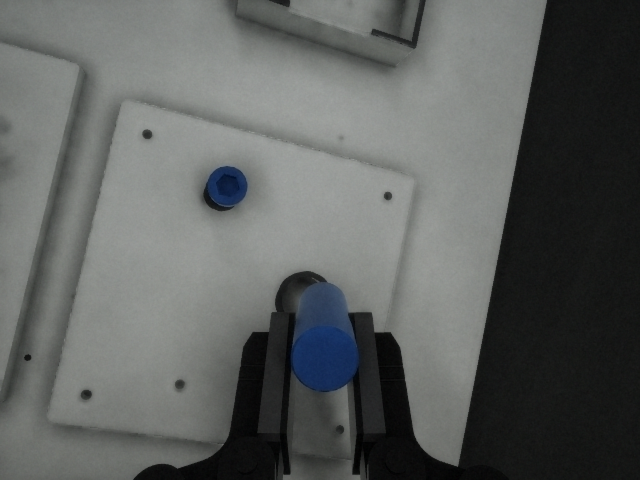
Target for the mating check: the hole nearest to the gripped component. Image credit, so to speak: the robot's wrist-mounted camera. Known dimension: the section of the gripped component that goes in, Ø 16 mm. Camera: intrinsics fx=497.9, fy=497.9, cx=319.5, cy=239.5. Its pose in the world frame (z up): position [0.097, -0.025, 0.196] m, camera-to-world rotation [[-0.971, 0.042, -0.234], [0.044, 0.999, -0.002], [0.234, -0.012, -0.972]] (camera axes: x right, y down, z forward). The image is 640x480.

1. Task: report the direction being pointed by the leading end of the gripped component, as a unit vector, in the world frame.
[-0.24, -0.12, -0.96]
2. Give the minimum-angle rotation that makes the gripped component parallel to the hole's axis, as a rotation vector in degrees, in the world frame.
[7, -14, 0]
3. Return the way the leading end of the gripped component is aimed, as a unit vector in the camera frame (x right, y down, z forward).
[0.00, -0.12, 0.99]
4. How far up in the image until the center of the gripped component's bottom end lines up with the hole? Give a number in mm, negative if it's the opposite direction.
-0.3
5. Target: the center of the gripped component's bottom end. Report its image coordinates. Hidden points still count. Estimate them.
(322, 305)
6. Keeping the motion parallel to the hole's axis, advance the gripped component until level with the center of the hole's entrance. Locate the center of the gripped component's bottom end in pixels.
(310, 299)
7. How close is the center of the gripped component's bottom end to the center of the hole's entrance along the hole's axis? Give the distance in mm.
Unclear when looking along the axis: roughly 14 to 33 mm. A side view would help.
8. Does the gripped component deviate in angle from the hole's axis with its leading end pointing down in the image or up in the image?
Up
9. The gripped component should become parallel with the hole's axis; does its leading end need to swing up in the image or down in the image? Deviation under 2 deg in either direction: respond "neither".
Down
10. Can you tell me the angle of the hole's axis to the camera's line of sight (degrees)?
13 deg
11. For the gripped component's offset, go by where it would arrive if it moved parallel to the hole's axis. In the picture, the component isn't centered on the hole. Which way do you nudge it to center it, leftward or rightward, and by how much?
Leftward, 2.0 mm
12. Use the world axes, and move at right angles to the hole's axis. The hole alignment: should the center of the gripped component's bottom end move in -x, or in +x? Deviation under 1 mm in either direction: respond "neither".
+x
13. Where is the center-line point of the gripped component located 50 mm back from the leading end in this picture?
(323, 359)
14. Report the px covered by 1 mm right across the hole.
2.7
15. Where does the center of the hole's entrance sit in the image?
(305, 300)
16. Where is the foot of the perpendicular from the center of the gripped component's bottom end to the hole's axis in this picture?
(317, 306)
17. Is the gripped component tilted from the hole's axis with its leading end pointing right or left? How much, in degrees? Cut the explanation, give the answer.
Right, 14 deg
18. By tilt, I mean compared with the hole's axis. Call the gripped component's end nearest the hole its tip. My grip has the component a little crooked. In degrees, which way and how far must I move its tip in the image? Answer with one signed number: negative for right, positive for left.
14°
